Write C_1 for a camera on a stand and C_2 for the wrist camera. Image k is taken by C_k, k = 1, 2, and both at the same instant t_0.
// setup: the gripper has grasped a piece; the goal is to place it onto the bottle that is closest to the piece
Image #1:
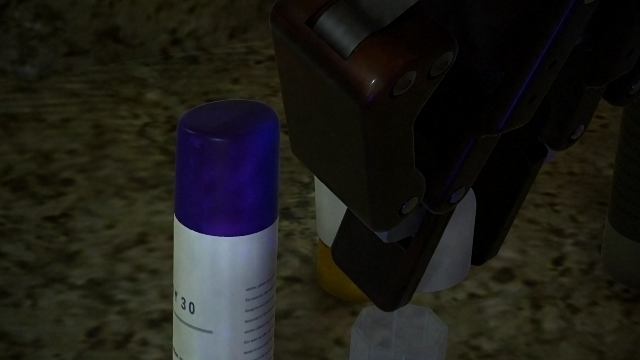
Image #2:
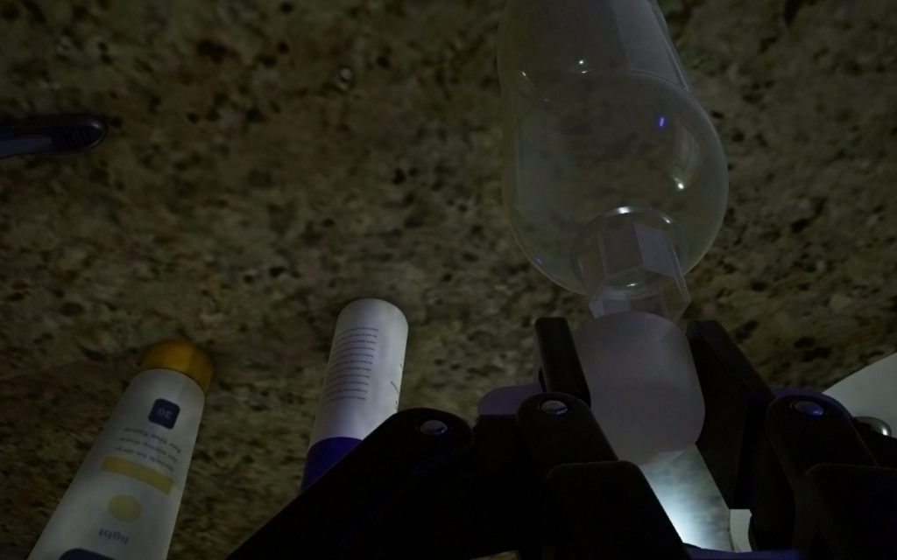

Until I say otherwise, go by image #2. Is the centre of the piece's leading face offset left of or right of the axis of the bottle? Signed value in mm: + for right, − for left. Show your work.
Leading end at [623, 360], bottle at [639, 303]
Gap along the axis ≈ 15.0 mm
Pushed straight on, it lands at [614, 313]
Its miss has a component of 27.0 px left
Scale that way ≈ 4.52 px/mm
Offset = 27.0 / 4.52 = 6.0 mm
=> -6.0

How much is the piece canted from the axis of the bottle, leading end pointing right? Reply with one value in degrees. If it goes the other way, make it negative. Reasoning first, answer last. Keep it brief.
Leading end at [623, 360]
10 mm back along its center line: [630, 394]
If it were straight, that would be at [630, 394]
The difference has a component of 0.4 px left
At about 5.01 px/mm, that's 0.4 / 5.01 = 0.1 mm
Its tail end leans asin(0.1 / 10) = 1° that way, so its leading end points right
=> 1

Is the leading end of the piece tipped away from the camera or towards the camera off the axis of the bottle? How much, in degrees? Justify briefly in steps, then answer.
If it were straight, the piece would be seen about 46° from end-on
It's seen about 45° from end-on
Its tail end leans 46 - 45 = 1° towards the camera, so its leading end points away from the camera
=> 1 degree away

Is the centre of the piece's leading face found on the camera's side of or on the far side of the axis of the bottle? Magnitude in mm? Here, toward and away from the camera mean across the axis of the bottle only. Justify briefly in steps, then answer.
Image #2: leading end at [623, 360], bottle at [639, 303]
Image #1: leading end at [410, 260], bottle at [400, 327]
Let g be the gap along the axis, d the offset away from image #2's camera, and s the offset to the right in image #2
s ≈ -6.0 mm
In image #2 it looks 11.0 mm out along the axis: 0.67 g + 0.74 d + 0.02 s = 11.0
In image #1 it looks 1.1 mm across the axis (right is positive): -0.92 d - 0.39 s = 1.1
Solving: g = 15.1 mm, d = 1.3 mm
=> 1.3 mm to the far side
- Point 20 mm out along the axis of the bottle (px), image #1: [406, 255]
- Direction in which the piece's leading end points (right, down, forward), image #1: [-0.06, 0.86, 0.50]
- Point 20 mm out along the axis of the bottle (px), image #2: [655, 367]
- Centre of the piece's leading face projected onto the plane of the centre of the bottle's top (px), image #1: [405, 313]

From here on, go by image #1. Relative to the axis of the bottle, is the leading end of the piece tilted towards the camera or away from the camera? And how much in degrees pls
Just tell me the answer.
0 degrees
